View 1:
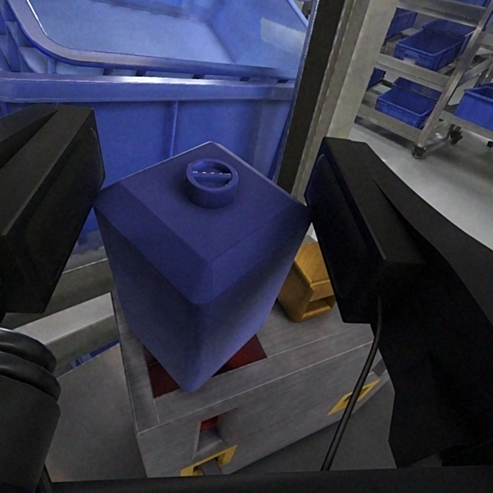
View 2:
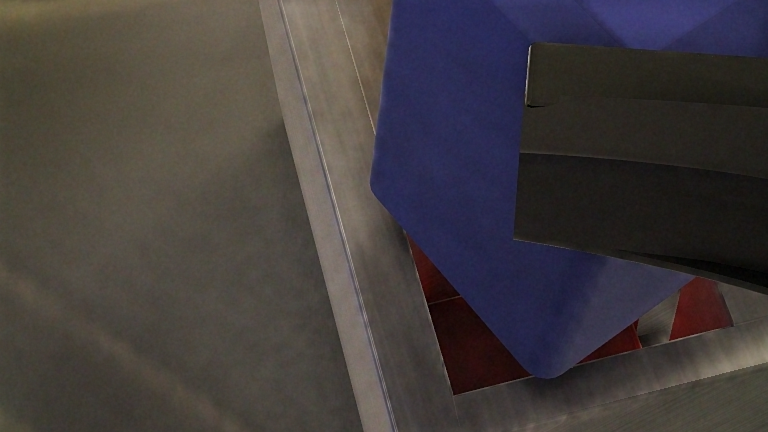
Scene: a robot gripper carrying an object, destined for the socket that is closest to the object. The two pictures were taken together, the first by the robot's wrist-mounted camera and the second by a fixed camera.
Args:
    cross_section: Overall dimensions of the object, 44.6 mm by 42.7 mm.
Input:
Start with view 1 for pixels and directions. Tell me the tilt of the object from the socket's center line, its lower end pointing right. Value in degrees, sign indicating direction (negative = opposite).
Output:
-1
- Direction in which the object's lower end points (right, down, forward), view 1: [-0.16, 0.62, 0.76]
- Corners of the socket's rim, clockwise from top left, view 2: x=379, y=144, x=636, y=83, x=733, y=325, x=452, y=395
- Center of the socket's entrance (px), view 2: x=549, y=231
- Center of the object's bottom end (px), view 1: x=197, y=320
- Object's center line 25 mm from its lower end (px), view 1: x=200, y=289
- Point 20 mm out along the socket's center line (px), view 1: x=199, y=301
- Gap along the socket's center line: 0.0072 m
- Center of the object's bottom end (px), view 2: x=551, y=211
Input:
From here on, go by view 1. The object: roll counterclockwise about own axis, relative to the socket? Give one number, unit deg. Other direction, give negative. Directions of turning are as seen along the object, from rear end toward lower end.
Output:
24
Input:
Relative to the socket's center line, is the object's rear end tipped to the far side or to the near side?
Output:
Near side
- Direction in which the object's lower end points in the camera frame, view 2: [-0.07, 0.49, 0.87]
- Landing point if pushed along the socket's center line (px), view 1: x=196, y=329
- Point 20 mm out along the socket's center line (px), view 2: x=553, y=167
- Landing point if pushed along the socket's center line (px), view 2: x=549, y=233
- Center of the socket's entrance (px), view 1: x=197, y=329
